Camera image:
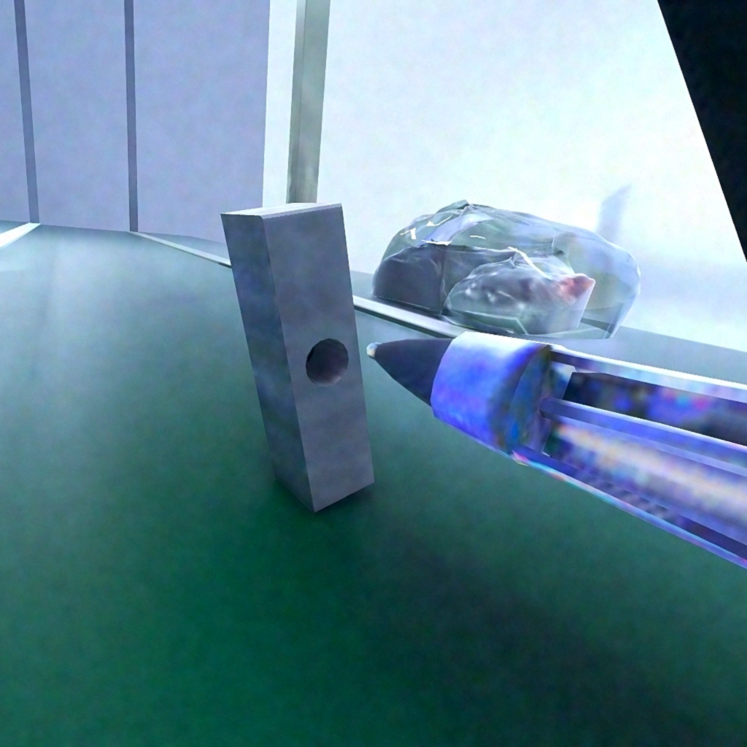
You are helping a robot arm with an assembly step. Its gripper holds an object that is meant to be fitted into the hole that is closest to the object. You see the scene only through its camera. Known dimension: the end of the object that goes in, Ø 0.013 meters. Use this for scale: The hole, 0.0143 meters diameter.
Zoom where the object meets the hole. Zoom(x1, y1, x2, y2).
zoom(220, 210, 490, 480)
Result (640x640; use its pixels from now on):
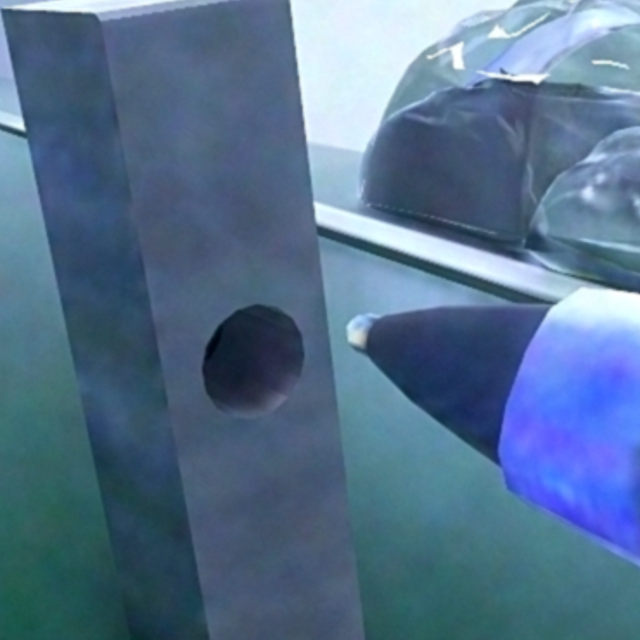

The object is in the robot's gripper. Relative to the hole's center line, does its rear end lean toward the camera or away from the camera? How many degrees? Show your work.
If it were straight, the object would be seen about 38° from end-on
It's seen about 40° from end-on
Its rear end leans 40 - 38 = 2° away from the camera, so its leading end points toward the camera
=> Away, 2°

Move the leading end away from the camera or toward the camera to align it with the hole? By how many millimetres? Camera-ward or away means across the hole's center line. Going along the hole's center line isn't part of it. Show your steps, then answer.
Leading end at (355, 330), hole at (254, 362)
Gap along the axis ≈ 20.3 mm
Pushed straight in, it lands at (257, 292)
Its miss has a component of 25.0 px toward the camera
Scale that way ≈ 6.87 px/mm
Offset = 25.0 / 6.87 = 3.6 mm
=> Away, 3.6 mm

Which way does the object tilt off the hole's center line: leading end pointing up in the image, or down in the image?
Down

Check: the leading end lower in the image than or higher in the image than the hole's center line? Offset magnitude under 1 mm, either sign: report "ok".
Higher

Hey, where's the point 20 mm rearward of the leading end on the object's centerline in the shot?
(483, 372)

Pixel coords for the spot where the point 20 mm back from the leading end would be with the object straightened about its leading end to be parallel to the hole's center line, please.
(478, 377)
